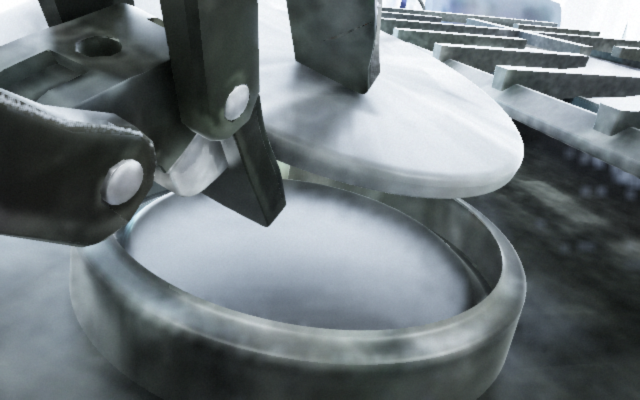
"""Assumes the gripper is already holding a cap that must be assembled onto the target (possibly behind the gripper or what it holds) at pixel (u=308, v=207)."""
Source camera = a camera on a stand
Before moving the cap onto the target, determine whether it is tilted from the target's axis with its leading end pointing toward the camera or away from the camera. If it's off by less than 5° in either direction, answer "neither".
away
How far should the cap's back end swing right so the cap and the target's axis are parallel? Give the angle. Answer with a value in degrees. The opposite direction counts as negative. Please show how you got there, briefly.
Leading end at (328, 79)
10 mm back along its center line: (341, 45)
If it were straight, that would be at (335, 42)
The difference has a component of 6.4 px right
At about 3.71 px/mm, that's 6.4 / 3.71 = 1.7 mm
Its back end leans asin(1.7 / 10) = 10° that way, so its leading end points left
=> -10
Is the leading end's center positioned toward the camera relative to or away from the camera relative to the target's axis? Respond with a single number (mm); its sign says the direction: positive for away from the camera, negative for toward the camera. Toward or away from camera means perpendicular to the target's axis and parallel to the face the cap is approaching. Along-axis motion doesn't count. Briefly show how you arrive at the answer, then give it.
Leading end at (328, 79), target at (308, 207)
Gap along the axis ≈ 34.7 mm
Pushed straight on, it lands at (308, 192)
Its miss has a component of 15.4 px away from the camera
Scale that way ≈ 1.35 px/mm
Offset = 15.4 / 1.35 = 11.4 mm
=> 11.4
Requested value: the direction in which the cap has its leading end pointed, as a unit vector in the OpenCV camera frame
[-0.32, 0.79, 0.52]
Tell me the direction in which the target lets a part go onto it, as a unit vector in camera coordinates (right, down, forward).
[-0.17, 0.90, 0.40]
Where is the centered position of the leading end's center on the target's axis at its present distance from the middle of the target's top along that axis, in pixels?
(329, 87)
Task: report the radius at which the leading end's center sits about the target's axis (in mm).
11.4
